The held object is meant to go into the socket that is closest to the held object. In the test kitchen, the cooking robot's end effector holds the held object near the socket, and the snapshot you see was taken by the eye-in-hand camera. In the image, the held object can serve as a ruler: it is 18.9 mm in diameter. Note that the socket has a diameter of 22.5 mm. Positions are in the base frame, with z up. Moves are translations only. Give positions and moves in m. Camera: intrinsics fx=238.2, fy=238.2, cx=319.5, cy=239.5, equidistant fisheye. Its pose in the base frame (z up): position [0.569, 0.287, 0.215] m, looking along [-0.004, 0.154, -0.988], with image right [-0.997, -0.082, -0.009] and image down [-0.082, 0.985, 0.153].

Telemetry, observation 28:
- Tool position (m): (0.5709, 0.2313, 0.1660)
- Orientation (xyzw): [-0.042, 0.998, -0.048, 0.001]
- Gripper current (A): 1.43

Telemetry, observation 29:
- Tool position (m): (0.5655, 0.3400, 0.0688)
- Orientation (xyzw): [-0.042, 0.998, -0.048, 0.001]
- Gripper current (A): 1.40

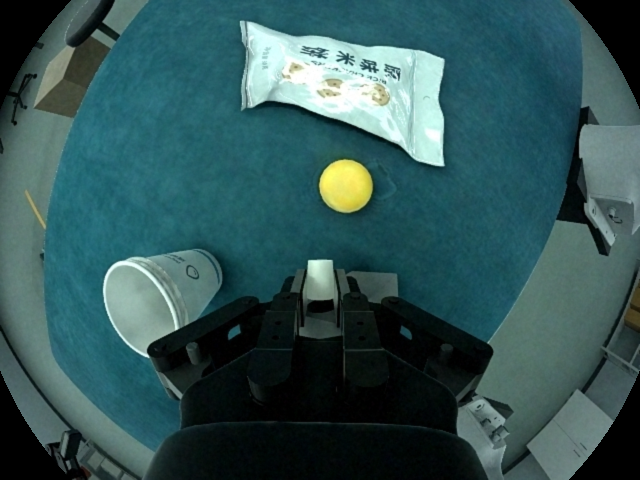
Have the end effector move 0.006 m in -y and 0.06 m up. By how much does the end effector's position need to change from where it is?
(0.0000, -0.0060, 0.0600)
